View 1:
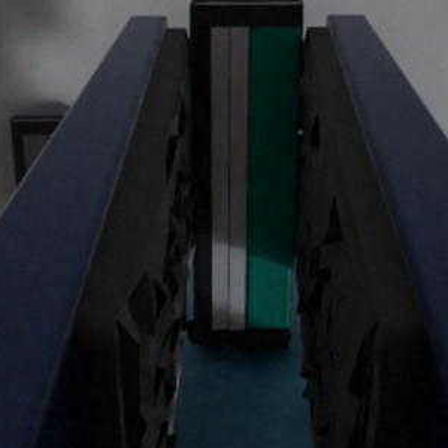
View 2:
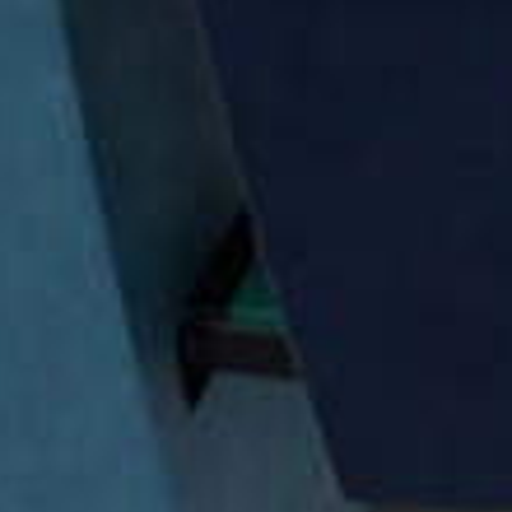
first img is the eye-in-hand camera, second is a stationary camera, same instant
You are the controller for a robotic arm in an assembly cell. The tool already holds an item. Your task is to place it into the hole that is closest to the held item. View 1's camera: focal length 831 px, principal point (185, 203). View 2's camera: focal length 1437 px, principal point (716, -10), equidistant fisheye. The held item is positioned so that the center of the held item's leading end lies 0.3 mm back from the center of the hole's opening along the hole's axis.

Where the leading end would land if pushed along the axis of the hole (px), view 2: (213, 276)
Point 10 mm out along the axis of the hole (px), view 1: (240, 253)
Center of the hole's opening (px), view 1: (239, 332)

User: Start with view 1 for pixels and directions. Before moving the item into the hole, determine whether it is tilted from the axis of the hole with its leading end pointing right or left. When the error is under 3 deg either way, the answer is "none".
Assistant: none
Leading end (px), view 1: (242, 339)

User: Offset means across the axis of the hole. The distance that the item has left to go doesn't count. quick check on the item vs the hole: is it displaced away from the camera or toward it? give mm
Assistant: toward the camera, 2 mm

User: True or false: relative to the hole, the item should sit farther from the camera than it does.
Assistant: True

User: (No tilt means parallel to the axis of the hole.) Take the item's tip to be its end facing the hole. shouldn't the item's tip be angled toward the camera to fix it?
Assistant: yes

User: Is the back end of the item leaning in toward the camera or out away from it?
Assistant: toward
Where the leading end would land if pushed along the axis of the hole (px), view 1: (242, 341)
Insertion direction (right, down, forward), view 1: [0.01, 0.94, 0.35]
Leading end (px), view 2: (218, 277)
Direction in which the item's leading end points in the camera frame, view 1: [0.02, 0.92, 0.38]
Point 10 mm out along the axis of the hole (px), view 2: (394, 333)
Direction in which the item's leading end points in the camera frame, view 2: [-1.00, -0.06, 0.06]

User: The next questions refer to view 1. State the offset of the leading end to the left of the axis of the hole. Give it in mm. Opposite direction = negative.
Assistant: 0
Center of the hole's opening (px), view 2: (221, 306)

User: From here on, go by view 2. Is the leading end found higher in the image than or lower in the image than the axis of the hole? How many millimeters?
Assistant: Higher, 2 mm

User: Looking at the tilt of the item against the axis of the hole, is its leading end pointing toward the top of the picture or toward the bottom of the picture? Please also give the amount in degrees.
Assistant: Down, 2 deg

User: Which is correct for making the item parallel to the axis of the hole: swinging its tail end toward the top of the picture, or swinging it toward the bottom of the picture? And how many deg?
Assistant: Down, 2 deg
